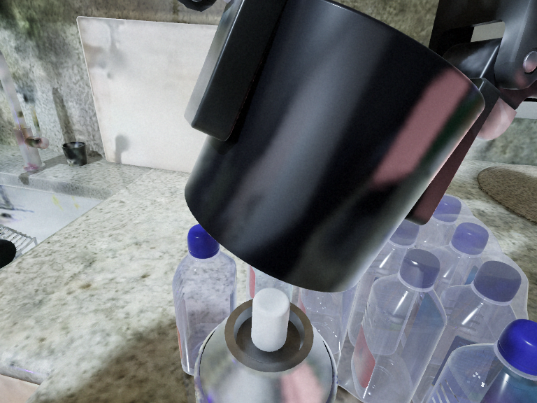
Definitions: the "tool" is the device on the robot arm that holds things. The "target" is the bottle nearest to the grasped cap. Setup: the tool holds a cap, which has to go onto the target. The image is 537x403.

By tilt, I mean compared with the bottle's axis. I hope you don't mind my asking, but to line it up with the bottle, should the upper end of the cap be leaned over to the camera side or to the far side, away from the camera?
Camera side
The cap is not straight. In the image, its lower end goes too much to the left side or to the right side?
left
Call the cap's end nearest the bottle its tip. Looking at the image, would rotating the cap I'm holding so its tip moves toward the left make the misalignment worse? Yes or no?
Yes
